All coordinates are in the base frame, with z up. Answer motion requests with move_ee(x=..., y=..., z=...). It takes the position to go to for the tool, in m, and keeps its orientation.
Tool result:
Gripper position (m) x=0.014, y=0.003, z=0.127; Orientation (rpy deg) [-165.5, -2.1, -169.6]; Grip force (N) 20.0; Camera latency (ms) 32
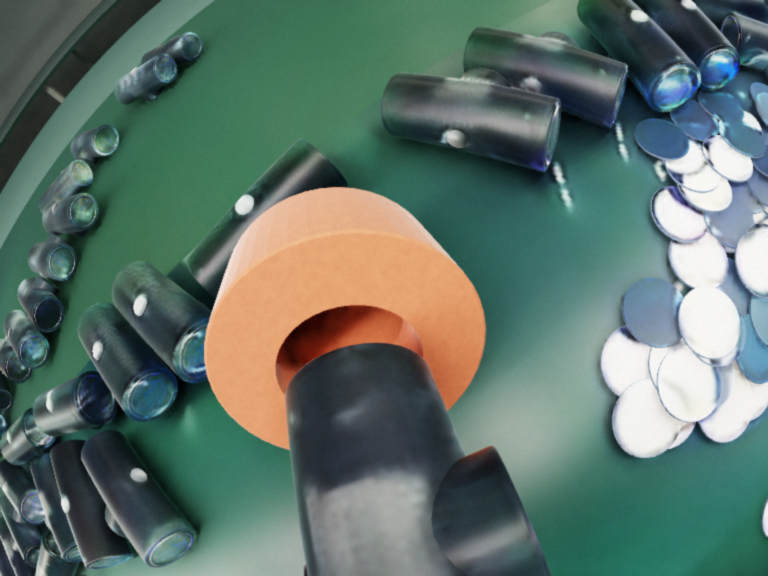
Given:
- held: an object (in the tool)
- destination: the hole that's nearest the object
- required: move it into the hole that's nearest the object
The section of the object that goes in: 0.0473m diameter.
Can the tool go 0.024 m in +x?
move_ee(x=0.038, y=0.003, z=0.127)
